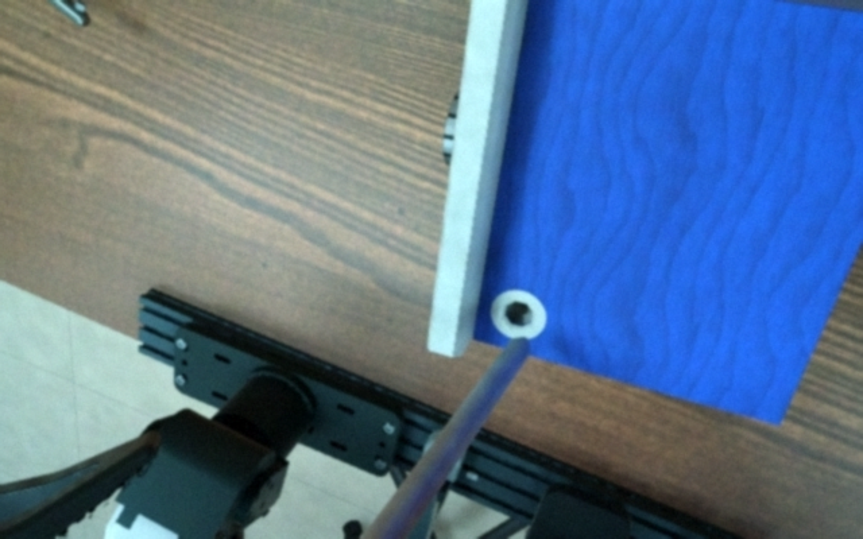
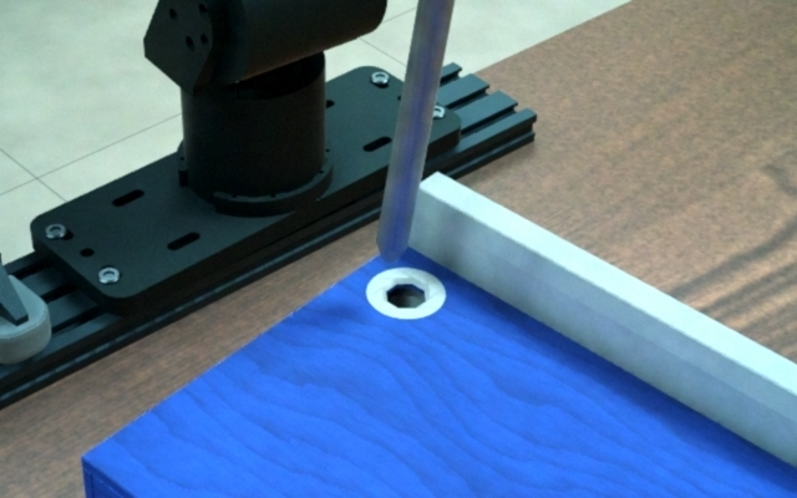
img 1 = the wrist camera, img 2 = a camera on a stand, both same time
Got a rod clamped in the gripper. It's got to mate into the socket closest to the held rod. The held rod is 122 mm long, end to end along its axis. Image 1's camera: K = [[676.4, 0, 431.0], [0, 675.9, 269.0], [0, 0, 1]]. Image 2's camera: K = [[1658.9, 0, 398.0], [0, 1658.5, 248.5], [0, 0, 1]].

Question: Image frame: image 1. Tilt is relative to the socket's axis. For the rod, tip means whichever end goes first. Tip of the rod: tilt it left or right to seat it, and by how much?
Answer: Left by 7°
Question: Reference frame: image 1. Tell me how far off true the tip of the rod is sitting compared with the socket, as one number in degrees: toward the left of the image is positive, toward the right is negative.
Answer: -7°
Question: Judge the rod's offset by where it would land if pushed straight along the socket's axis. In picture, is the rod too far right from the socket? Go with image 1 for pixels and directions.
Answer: Yes
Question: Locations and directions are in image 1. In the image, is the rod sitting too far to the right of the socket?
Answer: Yes
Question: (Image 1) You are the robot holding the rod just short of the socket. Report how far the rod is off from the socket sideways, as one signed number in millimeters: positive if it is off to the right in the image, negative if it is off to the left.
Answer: +5 mm
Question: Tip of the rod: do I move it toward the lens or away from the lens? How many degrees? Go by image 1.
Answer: Toward the lens, 2°
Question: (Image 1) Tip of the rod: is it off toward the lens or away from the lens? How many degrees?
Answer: Away from the lens, 2°
